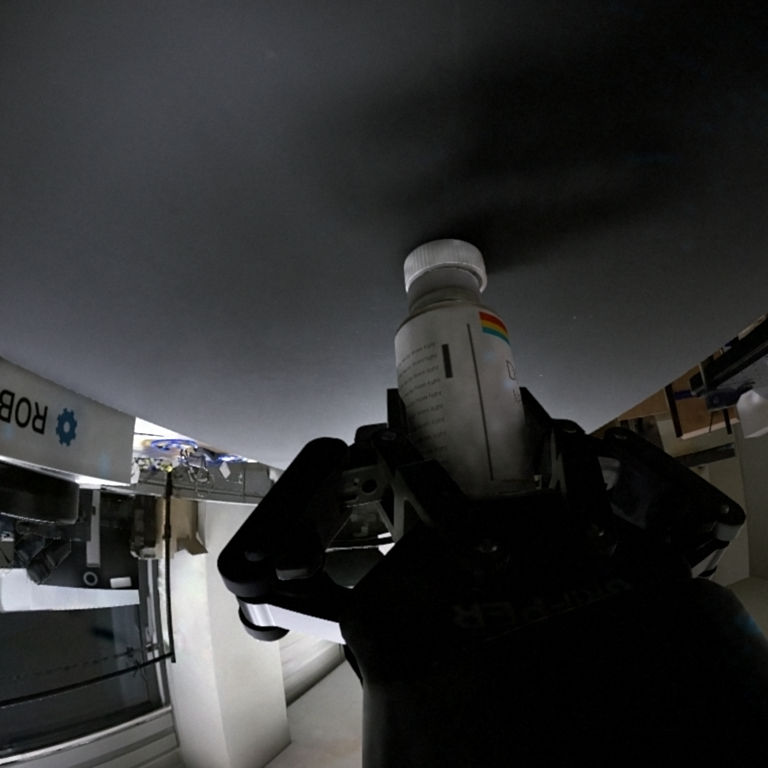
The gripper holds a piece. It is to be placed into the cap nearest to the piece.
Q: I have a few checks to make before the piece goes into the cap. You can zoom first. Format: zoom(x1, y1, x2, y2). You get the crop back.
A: zoom(310, 240, 700, 630)
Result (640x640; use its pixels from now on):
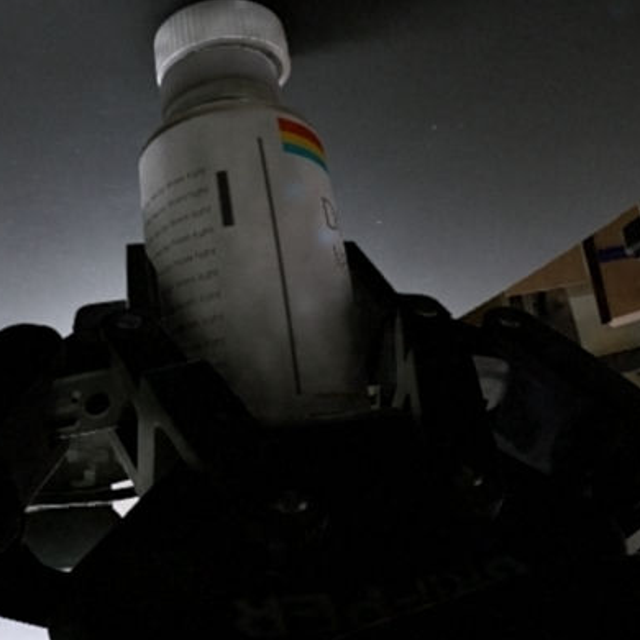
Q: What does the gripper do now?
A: Swing the piece's tail end 6° further from the camera, pivoting on its leading end. Move the piece 2.0 mm to the right. Then guide it straight in.
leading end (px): [218, 84]
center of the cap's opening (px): [224, 76]
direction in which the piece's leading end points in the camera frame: [-0.05, -0.91, 0.42]
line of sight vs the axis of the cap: 58°
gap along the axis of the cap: 2.7 mm
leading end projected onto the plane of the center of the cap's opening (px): [217, 77]
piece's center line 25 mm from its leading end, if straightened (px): [229, 161]
